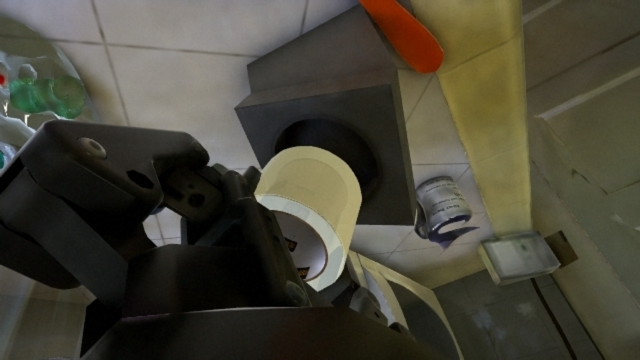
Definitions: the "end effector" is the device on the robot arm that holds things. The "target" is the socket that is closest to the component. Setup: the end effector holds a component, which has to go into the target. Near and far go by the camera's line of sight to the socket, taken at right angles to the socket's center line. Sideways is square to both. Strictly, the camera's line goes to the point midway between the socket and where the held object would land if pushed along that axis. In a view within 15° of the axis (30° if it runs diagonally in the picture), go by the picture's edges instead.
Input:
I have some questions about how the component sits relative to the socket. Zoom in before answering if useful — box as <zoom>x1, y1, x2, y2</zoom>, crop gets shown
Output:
<zoom>220, 80, 420, 280</zoom>
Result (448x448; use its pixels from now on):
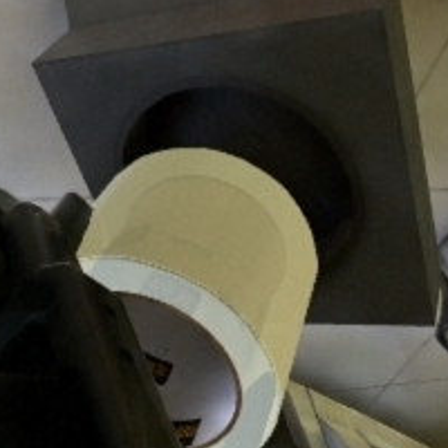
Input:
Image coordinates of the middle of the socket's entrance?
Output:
(233, 194)
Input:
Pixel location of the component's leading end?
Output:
(204, 250)
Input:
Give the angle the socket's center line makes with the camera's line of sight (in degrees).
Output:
40 deg
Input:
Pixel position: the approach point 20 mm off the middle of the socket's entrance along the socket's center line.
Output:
(207, 244)
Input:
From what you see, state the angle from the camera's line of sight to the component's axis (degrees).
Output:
37 deg
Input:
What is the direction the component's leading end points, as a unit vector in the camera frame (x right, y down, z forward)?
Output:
[0.25, -0.51, 0.82]
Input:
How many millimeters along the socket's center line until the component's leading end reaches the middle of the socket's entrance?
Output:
7.4 mm
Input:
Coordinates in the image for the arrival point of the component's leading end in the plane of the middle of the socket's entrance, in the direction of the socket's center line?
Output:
(213, 232)
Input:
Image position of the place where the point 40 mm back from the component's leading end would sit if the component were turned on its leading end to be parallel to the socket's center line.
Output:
(142, 367)
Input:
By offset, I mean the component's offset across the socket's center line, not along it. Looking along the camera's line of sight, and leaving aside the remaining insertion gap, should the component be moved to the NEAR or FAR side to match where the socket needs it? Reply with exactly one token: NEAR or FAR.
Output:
NEAR
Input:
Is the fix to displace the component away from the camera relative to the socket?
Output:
No
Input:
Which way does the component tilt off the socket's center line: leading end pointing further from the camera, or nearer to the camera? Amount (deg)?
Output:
further, 8 deg
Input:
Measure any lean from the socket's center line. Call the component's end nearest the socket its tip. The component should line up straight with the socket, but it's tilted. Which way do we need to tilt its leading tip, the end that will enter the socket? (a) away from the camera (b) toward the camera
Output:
b
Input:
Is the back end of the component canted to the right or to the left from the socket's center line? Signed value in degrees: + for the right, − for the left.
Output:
0
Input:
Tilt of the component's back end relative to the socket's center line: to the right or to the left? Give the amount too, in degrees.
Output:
0 deg
